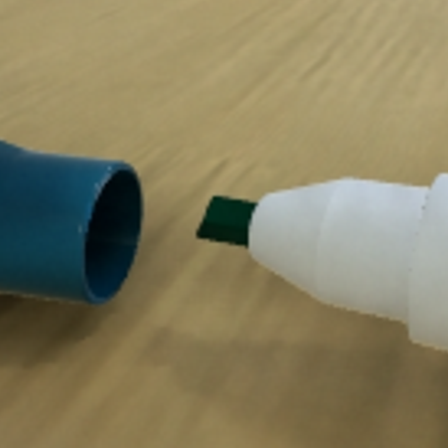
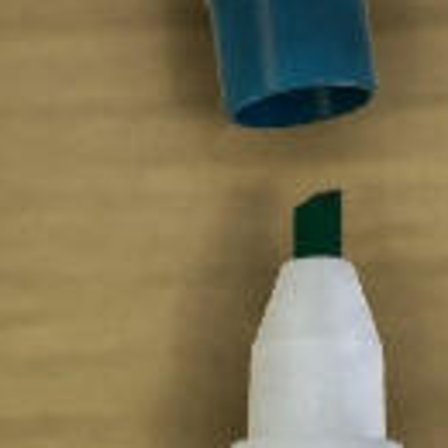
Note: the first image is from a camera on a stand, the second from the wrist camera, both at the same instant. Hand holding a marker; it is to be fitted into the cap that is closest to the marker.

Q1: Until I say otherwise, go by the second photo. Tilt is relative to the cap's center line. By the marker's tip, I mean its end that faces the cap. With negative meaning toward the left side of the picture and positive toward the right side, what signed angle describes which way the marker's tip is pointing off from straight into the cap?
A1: +8°

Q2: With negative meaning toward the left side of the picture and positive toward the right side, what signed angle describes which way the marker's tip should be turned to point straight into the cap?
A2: -8°

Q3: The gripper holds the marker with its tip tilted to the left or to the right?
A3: The tip is tilted to the right.

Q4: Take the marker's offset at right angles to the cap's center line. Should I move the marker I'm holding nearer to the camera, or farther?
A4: I should move it farther.

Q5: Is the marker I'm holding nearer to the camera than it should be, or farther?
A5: It's nearer than it should be.

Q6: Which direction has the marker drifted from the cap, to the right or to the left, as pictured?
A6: It has drifted to the right.

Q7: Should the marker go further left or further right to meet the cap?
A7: left

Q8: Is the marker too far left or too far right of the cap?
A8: right

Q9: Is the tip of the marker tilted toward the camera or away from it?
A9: away

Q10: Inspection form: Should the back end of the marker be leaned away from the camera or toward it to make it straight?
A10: The back end should be leaned 4° away from the camera.

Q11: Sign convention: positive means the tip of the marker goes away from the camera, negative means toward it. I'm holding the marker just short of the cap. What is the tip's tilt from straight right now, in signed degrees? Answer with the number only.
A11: 4
